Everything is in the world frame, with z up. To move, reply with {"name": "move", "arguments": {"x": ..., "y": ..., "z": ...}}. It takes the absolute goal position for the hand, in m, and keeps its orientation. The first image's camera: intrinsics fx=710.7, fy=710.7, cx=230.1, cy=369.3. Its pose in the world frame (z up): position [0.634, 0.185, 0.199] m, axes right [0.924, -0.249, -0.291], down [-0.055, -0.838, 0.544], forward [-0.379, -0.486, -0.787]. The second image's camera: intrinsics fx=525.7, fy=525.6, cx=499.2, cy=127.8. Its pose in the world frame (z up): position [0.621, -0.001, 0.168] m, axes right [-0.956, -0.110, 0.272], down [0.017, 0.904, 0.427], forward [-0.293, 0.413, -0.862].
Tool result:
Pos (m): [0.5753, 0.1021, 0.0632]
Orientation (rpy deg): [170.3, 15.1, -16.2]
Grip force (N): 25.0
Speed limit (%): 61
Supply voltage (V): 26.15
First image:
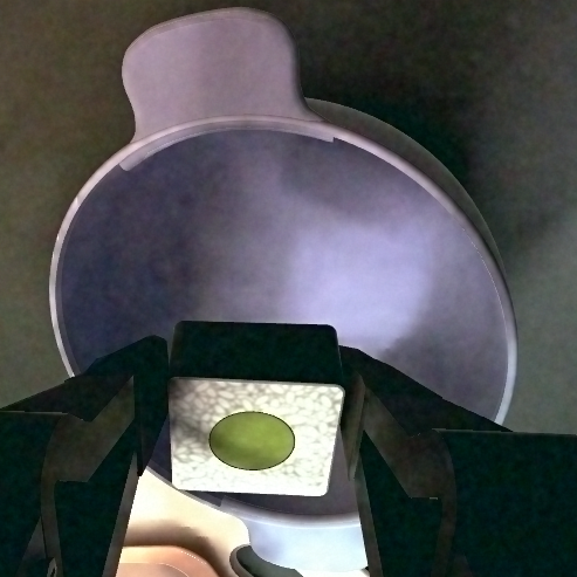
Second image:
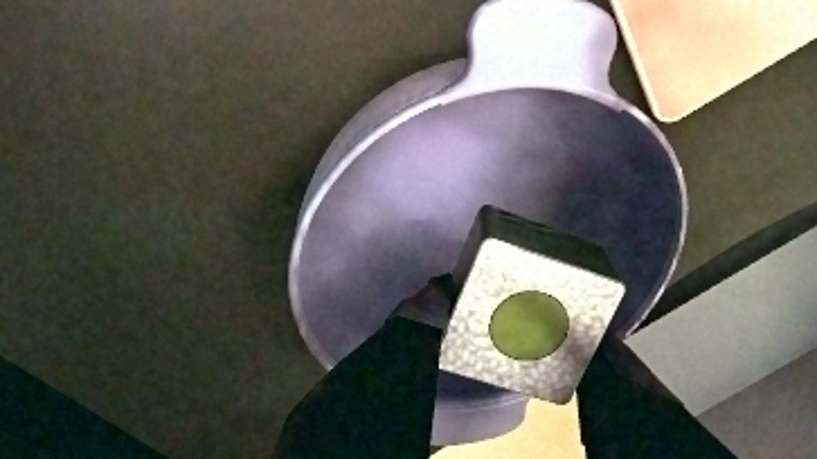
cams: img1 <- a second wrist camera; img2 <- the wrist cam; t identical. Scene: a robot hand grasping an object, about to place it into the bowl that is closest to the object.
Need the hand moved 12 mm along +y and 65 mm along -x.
{"name": "move", "arguments": {"x": 0.5103, "y": 0.1141, "z": 0.0632}}
